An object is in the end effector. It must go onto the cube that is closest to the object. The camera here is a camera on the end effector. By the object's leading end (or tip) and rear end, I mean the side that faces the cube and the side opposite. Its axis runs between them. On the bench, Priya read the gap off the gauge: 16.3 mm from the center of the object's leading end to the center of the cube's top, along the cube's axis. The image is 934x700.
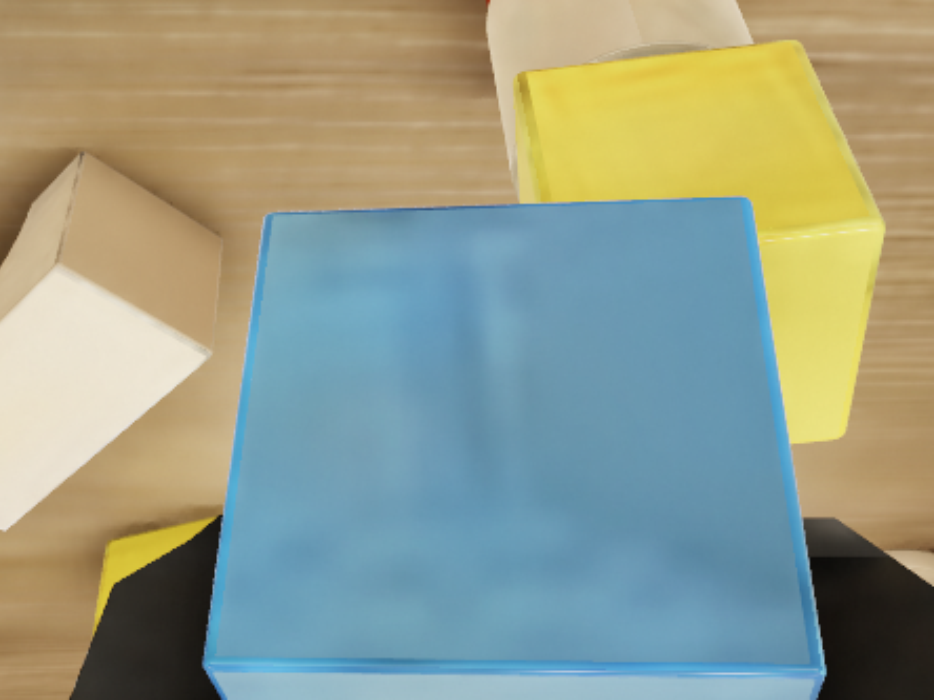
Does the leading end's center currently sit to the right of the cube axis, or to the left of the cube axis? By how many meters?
left, 0.017 m
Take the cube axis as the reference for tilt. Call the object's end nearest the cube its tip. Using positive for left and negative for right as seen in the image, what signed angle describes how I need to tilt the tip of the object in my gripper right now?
7.6°
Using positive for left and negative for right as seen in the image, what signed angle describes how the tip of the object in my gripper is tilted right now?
-7.6°
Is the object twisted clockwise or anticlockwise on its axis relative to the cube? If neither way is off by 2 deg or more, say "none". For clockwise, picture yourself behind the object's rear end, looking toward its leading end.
none
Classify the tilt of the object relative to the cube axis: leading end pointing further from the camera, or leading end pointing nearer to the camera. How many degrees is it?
nearer, 6.4 deg
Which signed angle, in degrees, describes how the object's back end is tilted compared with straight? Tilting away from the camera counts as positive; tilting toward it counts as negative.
+6.4°
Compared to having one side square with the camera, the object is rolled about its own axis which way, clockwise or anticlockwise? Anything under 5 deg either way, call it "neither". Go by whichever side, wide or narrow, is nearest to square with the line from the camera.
neither
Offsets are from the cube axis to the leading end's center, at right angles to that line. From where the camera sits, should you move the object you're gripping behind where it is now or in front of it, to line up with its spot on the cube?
Behind
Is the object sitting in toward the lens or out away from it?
in
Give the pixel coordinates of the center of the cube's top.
(708, 359)
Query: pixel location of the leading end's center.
(520, 459)
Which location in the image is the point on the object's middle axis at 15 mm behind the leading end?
(521, 637)
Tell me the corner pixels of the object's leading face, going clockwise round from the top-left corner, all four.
(261, 209), (753, 192), (688, 621), (381, 619)
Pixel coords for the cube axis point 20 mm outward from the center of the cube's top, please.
(761, 536)
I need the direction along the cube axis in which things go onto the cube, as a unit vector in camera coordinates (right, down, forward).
[-0.04, -0.69, 0.72]
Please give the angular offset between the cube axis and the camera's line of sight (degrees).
48.8 deg
